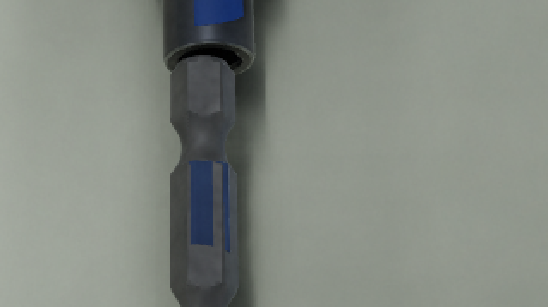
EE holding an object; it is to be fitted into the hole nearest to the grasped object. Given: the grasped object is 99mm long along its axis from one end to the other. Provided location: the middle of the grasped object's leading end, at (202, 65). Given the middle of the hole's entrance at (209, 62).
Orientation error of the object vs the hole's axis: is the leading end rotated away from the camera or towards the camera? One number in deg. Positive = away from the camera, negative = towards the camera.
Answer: 2

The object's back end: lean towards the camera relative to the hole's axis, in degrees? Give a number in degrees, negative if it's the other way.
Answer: 2

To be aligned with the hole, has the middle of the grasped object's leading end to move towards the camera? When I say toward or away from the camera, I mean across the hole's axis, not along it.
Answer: no

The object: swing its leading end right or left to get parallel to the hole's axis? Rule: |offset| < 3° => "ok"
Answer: ok
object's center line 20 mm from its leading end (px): (203, 240)
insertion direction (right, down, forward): [-0.01, -0.97, 0.22]
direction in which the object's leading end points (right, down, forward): [0.00, -0.97, 0.25]
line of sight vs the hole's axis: 66°
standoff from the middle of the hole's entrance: 1.7 mm
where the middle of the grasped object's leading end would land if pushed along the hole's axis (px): (202, 51)
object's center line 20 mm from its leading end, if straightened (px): (207, 241)
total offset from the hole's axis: 3.1 mm
